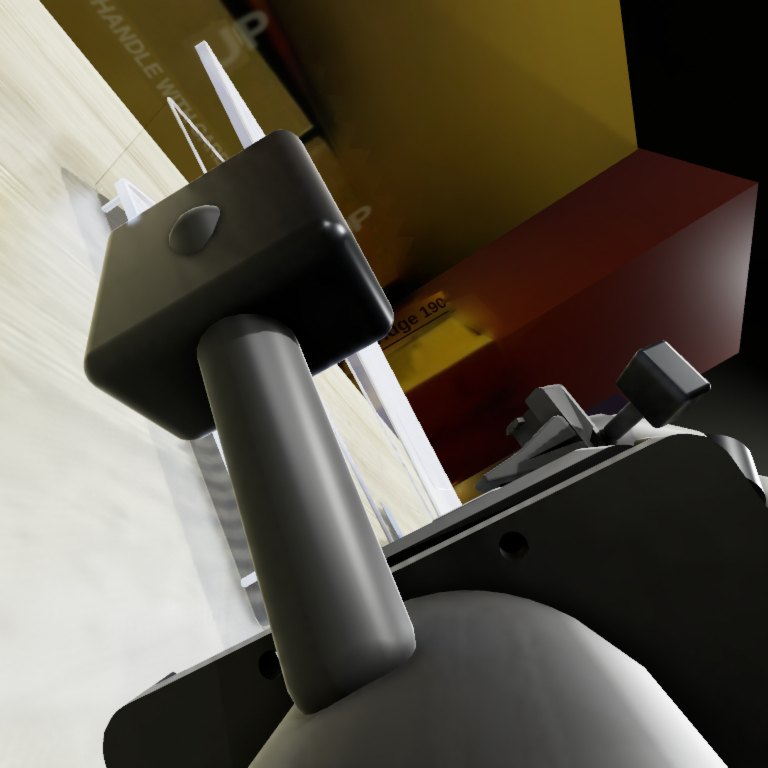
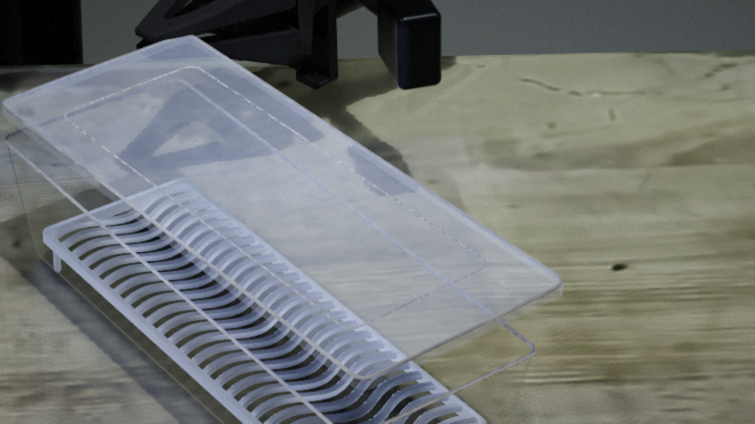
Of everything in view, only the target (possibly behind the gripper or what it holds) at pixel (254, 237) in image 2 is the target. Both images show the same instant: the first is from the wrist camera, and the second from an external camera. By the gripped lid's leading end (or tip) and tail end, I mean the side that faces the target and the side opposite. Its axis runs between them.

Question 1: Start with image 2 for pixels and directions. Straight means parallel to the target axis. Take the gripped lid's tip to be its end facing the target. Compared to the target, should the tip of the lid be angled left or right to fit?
Left.

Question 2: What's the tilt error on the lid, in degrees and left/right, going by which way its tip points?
3.0° right

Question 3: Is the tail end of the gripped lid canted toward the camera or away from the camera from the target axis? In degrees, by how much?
Away, 1.1°

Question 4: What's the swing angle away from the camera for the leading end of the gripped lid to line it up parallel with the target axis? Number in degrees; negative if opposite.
1.1

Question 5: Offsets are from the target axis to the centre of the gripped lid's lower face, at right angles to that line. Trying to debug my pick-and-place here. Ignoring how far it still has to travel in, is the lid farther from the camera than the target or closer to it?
Farther

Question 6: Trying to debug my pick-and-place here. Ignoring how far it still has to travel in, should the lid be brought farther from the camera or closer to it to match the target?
Closer

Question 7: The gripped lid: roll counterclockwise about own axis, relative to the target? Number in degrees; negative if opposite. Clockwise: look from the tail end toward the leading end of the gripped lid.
0.2
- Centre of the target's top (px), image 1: [309, 322]
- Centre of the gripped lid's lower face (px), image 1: [335, 300]
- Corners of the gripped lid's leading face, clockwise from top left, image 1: [192, 41], [285, 183], [470, 546], [454, 584]
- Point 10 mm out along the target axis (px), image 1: [324, 312]
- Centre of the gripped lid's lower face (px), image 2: [264, 196]
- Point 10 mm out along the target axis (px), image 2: [254, 219]
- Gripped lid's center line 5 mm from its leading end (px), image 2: [264, 187]
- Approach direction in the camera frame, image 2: [-0.04, 0.83, 0.56]
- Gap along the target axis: 19 mm
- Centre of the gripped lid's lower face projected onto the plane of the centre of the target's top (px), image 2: [264, 231]
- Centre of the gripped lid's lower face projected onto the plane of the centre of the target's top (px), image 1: [305, 320]
